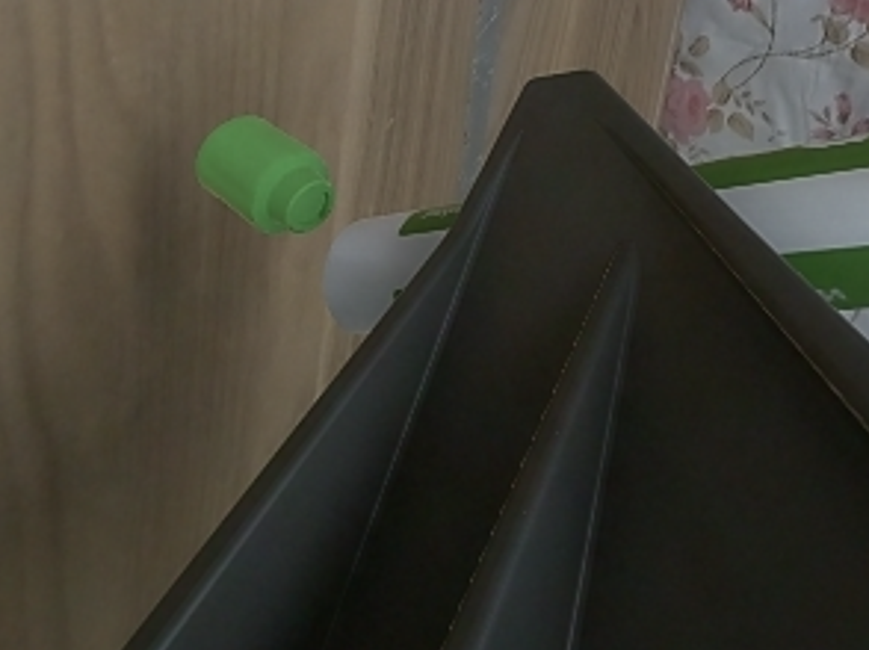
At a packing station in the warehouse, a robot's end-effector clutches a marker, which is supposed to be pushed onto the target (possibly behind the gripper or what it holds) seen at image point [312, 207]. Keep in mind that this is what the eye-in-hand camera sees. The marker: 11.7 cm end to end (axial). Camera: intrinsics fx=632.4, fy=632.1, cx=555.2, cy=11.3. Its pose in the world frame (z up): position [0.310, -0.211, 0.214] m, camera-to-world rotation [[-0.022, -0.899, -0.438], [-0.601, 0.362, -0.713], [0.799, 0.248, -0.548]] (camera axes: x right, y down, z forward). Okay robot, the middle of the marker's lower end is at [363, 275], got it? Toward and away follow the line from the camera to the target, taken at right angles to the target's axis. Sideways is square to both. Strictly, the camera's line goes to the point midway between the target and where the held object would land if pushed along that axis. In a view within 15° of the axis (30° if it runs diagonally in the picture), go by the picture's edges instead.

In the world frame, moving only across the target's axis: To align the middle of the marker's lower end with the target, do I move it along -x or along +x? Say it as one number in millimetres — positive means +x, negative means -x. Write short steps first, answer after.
Move toward the bottom of the picture ≈ -3.8 mm, along [-0.44, 0.90, 0.00]
Move to the far side ≈ 4.4 mm, along [-0.90, -0.44, 0.00]
x: -3.8 × -0.44 + 4.4 × -0.9 = -2.3 mm
Answer: -2.3

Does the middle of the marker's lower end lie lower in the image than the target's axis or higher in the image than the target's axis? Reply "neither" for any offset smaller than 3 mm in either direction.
Lower

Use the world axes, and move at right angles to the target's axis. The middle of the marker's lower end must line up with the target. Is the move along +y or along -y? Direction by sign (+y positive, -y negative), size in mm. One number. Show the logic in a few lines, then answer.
Move toward the bottom of the picture ≈ -3.8 mm, along [-0.44, 0.90, 0.00]
Move to the far side ≈ 4.4 mm, along [-0.90, -0.44, 0.00]
y: -3.8 × 0.9 + 4.4 × -0.44 = -5.4 mm
Answer: -5.4

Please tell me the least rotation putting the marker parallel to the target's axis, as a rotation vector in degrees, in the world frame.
[-18, -25, 0]

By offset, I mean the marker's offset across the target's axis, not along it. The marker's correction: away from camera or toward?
Away from the camera.

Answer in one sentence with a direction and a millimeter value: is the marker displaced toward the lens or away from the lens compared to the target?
It is displaced 4.4 mm toward the lens.

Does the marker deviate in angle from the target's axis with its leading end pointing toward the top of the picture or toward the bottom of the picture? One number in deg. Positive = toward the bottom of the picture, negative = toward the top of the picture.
+27

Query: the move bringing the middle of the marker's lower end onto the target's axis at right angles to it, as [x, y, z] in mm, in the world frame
[-2.2, -5.3, 0.0]
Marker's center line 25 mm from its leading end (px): [489, 260]
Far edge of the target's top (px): [328, 219]
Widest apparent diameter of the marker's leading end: 115 px
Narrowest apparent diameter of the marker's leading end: 79 px
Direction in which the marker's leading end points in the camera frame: [-0.86, 0.26, 0.44]
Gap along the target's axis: 22.6 mm
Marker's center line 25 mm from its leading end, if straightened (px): [476, 360]
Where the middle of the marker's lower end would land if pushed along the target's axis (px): [284, 215]
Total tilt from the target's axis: 31°
